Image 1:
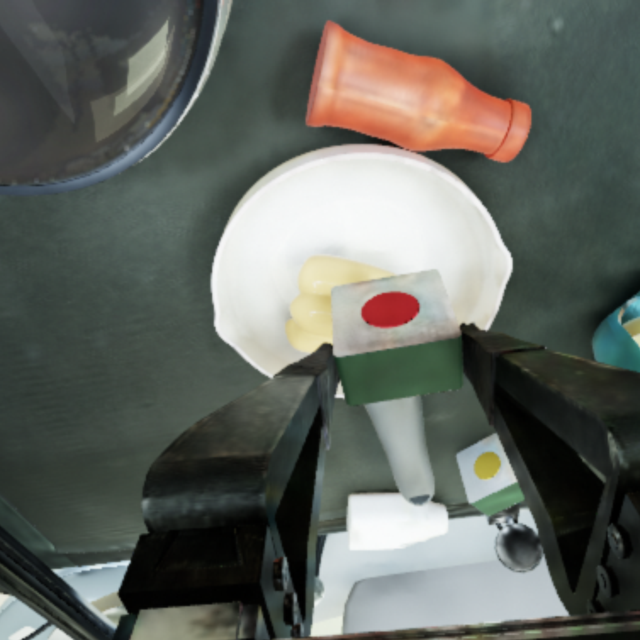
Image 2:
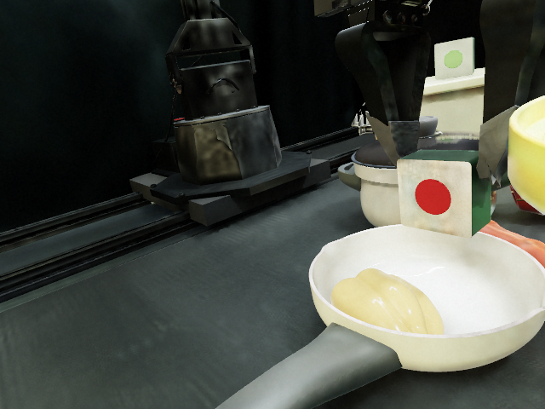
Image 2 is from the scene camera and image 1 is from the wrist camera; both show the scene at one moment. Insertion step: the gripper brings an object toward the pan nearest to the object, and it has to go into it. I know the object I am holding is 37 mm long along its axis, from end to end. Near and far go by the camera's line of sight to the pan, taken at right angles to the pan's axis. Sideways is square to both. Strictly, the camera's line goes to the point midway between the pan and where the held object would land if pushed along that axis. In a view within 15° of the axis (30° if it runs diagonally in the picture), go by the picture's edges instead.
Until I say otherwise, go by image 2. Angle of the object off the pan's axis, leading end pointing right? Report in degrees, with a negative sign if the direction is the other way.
0
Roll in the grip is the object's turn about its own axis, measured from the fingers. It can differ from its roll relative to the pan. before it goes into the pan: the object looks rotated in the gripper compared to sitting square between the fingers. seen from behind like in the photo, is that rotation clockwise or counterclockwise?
counterclockwise
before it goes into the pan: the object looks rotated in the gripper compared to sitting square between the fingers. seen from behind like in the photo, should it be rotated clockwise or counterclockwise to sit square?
clockwise
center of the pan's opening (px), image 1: [360, 297]
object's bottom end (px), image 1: [387, 302]
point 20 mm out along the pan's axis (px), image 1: [364, 328]
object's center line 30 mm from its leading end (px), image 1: [398, 358]
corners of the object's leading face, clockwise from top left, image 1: [331, 286], [437, 267], [441, 316], [342, 333]
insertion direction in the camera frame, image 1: [-0.07, -0.64, 0.77]
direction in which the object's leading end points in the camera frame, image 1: [-0.06, -0.63, 0.77]
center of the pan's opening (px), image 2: [415, 267]
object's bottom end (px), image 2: [444, 224]
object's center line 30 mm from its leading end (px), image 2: [442, 168]
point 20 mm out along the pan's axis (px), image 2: [414, 233]
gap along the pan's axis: 22 mm
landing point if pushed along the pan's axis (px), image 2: [445, 263]
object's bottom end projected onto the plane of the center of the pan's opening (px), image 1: [381, 268]
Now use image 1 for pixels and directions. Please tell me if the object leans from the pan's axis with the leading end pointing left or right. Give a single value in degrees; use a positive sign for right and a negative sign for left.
1
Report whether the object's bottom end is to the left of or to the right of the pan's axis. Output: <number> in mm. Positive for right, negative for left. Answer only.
10
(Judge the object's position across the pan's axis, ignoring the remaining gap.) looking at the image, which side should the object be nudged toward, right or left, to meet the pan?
left
